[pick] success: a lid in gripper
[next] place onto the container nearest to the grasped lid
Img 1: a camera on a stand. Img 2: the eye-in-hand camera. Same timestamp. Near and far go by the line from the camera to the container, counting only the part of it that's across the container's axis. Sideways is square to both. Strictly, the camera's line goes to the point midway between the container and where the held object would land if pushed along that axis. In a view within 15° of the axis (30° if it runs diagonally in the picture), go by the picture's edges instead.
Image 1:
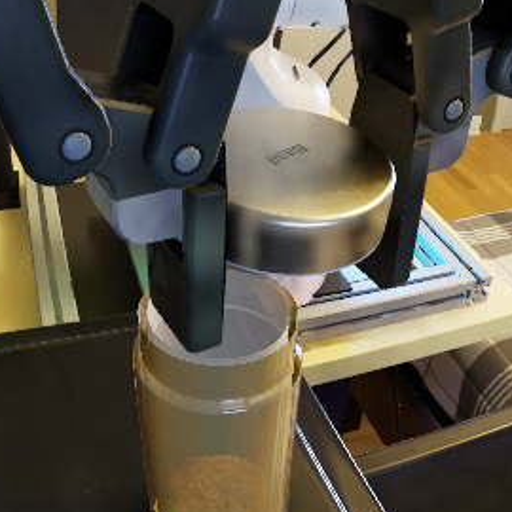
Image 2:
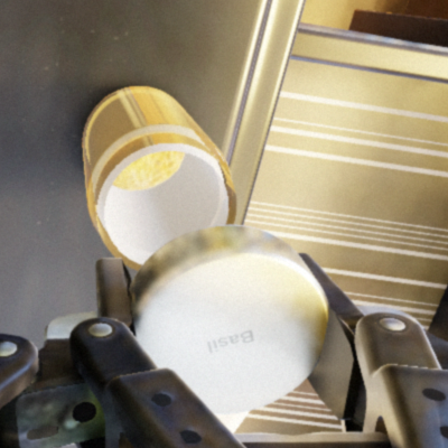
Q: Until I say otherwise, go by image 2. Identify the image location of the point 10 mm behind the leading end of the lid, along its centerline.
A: [227, 332]
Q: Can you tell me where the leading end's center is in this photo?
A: [217, 307]
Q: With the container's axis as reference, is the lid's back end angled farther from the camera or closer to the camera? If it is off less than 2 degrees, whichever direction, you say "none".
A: farther
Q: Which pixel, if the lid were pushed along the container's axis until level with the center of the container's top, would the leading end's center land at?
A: [185, 236]
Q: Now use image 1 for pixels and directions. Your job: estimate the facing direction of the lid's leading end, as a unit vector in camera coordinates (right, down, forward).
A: [-0.18, 0.82, 0.54]
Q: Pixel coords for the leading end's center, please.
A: [280, 209]
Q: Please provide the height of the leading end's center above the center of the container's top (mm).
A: 44.9 mm
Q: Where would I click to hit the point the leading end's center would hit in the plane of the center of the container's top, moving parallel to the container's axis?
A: [268, 366]
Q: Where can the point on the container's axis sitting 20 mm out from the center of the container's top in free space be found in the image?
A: [218, 281]
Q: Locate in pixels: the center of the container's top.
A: [217, 345]
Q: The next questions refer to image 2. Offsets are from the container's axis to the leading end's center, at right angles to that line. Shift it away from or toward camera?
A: Toward
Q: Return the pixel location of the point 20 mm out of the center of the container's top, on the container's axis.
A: [171, 223]
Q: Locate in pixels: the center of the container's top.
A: [160, 198]
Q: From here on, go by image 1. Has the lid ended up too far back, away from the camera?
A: No
